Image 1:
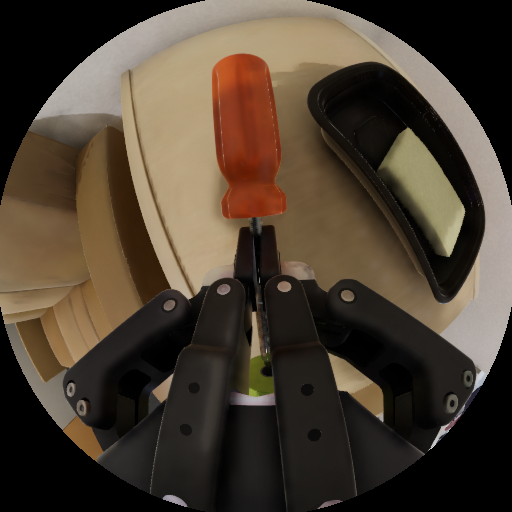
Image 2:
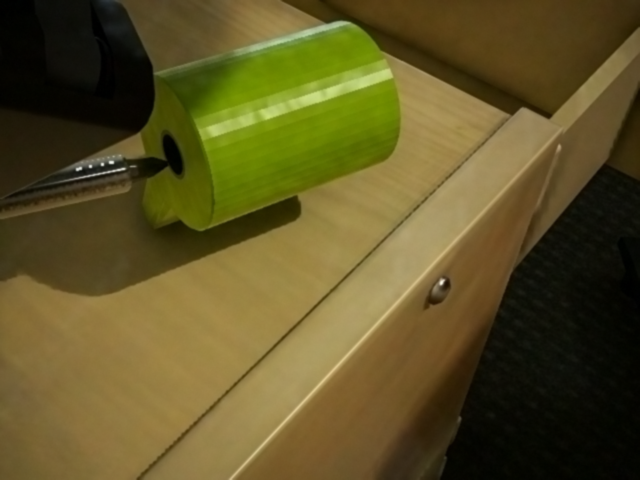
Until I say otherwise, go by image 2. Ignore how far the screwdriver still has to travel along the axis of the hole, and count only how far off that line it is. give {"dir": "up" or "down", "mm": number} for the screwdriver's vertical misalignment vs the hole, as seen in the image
{"dir": "down", "mm": 1.8}
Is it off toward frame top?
No
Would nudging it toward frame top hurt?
No
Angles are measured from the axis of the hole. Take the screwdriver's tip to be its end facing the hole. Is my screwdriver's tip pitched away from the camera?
Yes.
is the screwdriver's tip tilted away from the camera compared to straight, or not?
yes
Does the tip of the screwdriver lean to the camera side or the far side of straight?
It leans to the far side, by 7°.
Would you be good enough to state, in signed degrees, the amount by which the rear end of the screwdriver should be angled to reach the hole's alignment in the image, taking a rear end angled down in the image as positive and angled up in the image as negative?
+6°
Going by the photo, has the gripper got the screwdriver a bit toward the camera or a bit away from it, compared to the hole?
A bit away from the camera, 1.2 mm.
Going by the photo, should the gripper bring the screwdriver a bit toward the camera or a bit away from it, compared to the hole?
A bit toward the camera, 1.2 mm.
